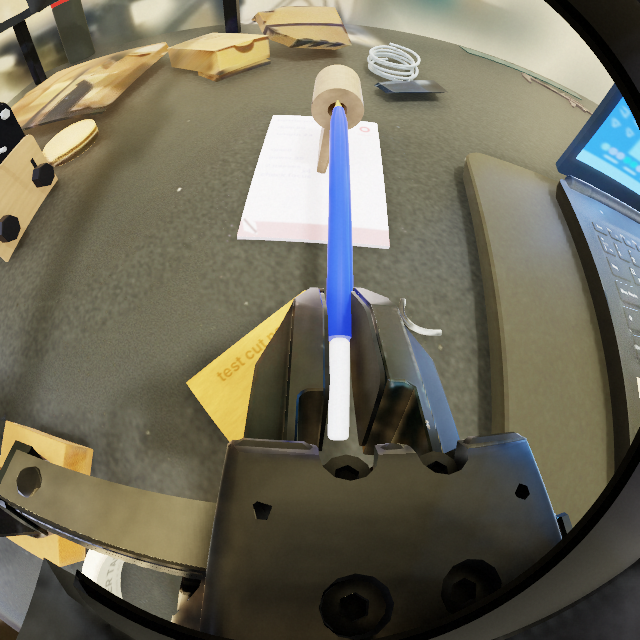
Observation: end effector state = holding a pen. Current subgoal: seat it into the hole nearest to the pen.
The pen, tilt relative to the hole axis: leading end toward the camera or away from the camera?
Toward
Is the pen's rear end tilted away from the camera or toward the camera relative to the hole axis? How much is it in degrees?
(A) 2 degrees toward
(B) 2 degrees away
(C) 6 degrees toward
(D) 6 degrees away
D
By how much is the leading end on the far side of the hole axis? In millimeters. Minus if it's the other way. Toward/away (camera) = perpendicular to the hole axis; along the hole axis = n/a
-6.7
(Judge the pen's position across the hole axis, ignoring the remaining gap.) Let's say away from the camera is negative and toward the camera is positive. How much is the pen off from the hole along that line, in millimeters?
+6.7 mm
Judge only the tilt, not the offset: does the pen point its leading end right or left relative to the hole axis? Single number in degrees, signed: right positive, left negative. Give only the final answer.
-1
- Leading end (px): (337, 100)
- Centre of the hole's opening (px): (337, 110)
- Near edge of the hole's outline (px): (337, 102)
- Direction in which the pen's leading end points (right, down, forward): [0.03, -0.94, 0.34]
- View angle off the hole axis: 27 degrees
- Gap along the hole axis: 0.3 mm
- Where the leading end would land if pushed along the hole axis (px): (337, 100)
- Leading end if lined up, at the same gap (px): (337, 110)
